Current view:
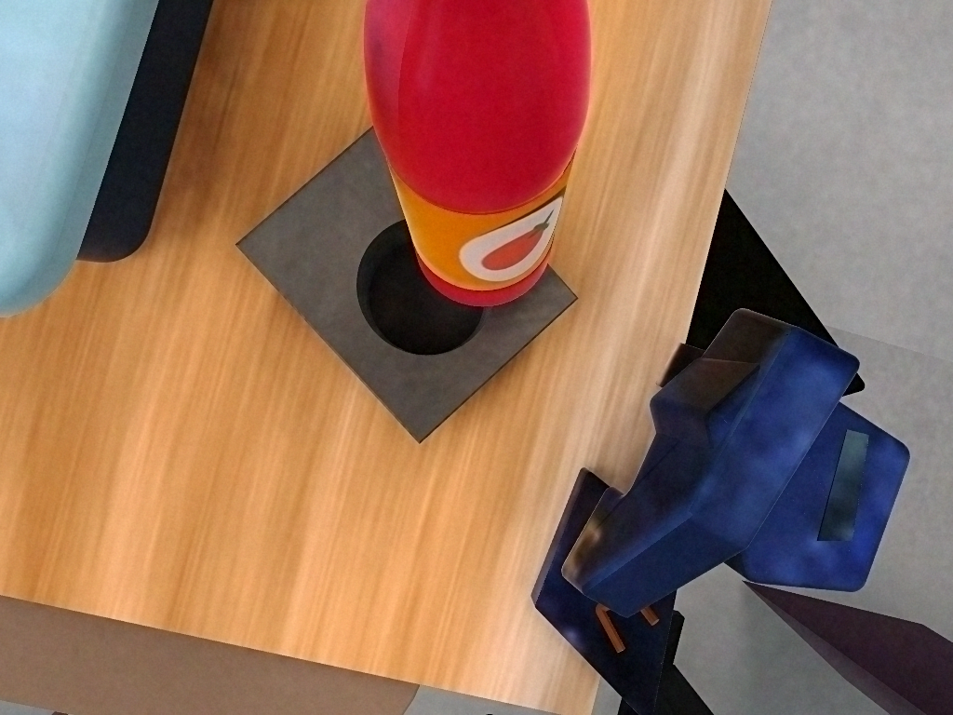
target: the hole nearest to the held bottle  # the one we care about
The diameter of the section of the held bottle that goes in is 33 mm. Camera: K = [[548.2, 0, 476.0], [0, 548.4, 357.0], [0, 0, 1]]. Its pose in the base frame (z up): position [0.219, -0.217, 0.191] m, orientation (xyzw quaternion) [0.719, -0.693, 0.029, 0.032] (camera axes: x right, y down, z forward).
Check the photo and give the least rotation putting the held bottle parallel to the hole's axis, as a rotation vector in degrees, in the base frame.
[7, -13, 0]
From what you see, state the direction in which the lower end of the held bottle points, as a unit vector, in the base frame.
[-0.22, -0.12, -0.97]
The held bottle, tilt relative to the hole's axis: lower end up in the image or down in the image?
Down
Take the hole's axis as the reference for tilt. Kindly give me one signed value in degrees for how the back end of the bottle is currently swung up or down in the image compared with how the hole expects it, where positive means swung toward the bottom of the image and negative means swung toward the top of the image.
-13°
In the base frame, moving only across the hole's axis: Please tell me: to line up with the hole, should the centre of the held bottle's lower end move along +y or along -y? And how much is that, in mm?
13.5 mm +y
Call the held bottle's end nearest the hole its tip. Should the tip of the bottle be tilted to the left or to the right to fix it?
The tip should be tilted to the left.
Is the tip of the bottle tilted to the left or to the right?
The tip is tilted to the right.
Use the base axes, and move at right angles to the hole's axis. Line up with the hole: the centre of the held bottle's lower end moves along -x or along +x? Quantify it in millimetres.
9.4 mm -x
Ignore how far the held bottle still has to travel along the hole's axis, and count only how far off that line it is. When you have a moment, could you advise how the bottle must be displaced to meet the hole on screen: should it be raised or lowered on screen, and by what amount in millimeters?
Lowered, 8.9 mm
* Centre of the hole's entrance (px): x=426, y=285
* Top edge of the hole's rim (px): x=426, y=216
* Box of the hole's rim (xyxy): [356, 216, 495, 355]
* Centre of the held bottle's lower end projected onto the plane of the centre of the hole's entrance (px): x=479, y=252
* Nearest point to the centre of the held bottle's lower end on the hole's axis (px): x=426, y=280
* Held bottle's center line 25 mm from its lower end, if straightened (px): x=495, y=220
